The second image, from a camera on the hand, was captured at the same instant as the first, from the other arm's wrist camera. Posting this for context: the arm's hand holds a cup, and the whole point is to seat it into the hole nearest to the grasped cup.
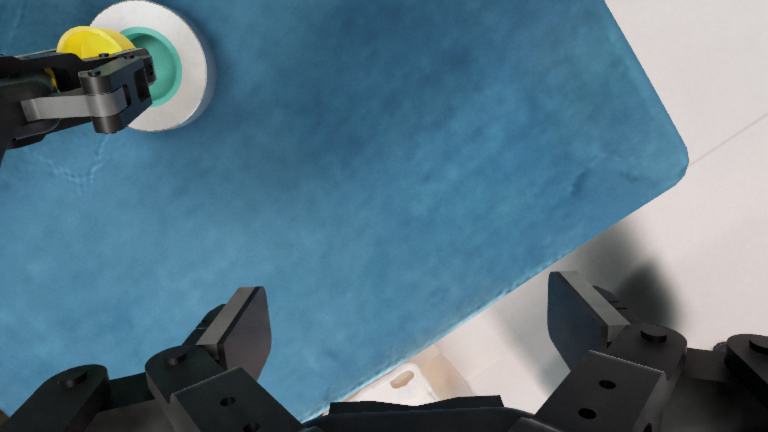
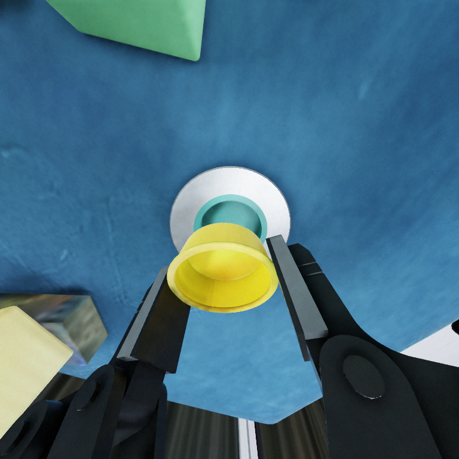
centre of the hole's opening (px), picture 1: (143, 67)
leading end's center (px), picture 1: (112, 63)
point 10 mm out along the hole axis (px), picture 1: (136, 67)
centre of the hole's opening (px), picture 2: (230, 231)
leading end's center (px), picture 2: (224, 254)
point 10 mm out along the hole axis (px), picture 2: (230, 237)
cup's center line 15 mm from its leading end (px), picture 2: (223, 278)
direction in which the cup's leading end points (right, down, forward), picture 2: [0.00, -0.57, 0.82]
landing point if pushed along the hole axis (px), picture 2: (225, 231)
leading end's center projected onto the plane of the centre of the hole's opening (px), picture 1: (137, 65)

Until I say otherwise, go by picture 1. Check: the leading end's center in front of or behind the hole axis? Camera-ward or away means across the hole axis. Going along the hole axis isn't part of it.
behind

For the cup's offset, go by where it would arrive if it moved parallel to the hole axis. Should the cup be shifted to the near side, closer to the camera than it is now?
Yes

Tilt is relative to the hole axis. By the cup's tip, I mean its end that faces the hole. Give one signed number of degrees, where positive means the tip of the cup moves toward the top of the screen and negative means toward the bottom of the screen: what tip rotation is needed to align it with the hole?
-12

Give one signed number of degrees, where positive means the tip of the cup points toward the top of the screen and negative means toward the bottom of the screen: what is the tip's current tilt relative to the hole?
12

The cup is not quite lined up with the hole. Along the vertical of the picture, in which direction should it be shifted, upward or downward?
Downward

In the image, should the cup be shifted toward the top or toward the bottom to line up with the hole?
Toward the bottom
